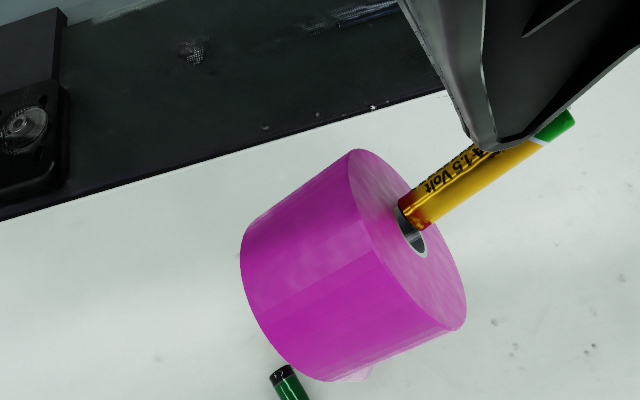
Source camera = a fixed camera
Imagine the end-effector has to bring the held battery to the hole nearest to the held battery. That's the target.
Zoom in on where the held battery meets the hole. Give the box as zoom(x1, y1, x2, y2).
zoom(350, 130, 530, 310)
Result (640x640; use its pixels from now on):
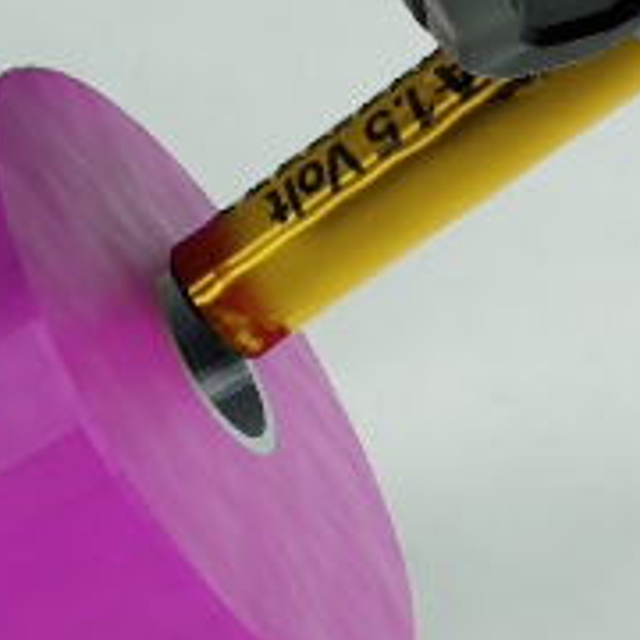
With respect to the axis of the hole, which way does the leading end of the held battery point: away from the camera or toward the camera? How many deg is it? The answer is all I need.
0°
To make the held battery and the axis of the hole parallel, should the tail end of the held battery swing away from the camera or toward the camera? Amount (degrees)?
0°
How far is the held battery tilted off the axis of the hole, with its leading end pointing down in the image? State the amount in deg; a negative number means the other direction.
5
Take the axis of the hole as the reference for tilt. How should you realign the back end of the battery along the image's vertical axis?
Tilt it down
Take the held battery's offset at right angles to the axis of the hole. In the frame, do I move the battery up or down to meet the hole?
down
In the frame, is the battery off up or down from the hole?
up
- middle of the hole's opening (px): [216, 361]
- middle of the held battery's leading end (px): [210, 305]
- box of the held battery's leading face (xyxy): [164, 249, 255, 363]
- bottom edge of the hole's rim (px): [261, 436]
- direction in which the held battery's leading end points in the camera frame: [-0.70, 0.58, 0.42]
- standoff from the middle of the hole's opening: 1.2 mm
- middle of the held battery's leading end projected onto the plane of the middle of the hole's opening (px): [196, 313]
